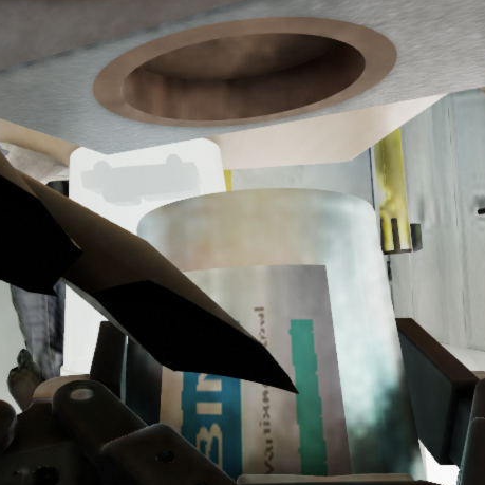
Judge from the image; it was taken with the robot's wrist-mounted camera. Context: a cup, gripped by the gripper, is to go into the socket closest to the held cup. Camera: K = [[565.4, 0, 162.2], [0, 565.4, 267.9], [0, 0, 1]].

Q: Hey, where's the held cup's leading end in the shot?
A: (252,223)
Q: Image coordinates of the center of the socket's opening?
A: (239,85)
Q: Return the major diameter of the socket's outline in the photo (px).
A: 246 px
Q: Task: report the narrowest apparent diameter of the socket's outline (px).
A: 83 px
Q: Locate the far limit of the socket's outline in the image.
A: (242,119)
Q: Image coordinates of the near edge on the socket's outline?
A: (235,35)
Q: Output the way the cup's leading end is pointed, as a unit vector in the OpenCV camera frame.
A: [-0.02, -0.98, 0.18]
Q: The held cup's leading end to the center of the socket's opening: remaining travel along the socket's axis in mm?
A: 39.5 mm
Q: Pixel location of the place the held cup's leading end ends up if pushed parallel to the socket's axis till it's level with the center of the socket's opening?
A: (243,84)
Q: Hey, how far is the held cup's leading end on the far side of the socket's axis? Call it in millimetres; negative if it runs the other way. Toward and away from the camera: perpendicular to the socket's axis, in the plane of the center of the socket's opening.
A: -1.0
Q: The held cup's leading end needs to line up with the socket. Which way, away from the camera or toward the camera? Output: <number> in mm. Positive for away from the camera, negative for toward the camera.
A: 1.0
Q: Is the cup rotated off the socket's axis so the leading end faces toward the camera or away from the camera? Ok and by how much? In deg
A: Away, 9°
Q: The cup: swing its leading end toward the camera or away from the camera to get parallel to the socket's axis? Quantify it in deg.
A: Toward, 9°
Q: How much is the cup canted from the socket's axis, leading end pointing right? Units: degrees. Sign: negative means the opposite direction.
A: 1
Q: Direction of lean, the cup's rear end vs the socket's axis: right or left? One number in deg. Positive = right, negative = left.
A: -1
